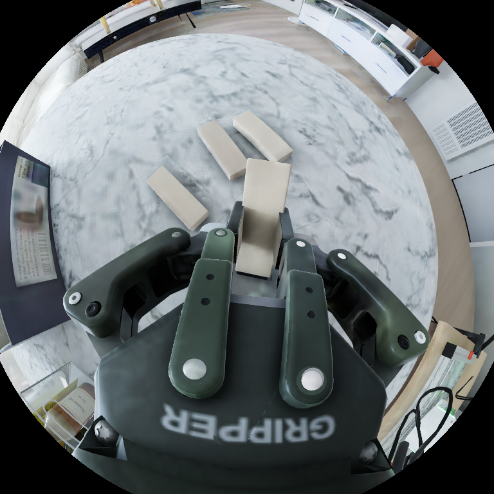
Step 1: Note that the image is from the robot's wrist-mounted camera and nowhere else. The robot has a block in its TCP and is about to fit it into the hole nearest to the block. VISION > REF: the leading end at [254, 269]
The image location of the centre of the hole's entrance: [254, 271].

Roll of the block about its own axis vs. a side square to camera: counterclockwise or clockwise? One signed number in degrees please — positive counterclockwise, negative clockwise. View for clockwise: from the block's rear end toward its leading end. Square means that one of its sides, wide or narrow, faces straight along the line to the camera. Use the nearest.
-4.8
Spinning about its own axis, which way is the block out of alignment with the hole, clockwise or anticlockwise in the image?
It's out clockwise.
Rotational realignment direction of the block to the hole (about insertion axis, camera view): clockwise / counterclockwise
counterclockwise
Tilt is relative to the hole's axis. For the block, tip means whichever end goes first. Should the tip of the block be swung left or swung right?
It should be swung left.
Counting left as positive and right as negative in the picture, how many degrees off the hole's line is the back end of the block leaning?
6.4°
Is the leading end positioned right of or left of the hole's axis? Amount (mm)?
Left, 1 mm
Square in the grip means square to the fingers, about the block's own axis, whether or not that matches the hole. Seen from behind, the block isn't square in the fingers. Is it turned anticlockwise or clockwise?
clockwise
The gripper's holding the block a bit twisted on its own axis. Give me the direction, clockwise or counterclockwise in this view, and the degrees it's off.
Clockwise, 7.9°
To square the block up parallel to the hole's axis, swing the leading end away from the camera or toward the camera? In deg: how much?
Away, 0.2 degrees
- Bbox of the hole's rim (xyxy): [236, 261, 272, 281]
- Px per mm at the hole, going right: 1.4
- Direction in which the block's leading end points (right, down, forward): [-0.11, 0.88, 0.45]
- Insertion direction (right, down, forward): [-0.22, 0.86, 0.47]
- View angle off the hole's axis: 55.5 degrees
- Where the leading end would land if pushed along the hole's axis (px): [253, 271]
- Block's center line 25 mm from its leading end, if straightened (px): [263, 239]
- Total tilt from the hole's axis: 6.4 degrees
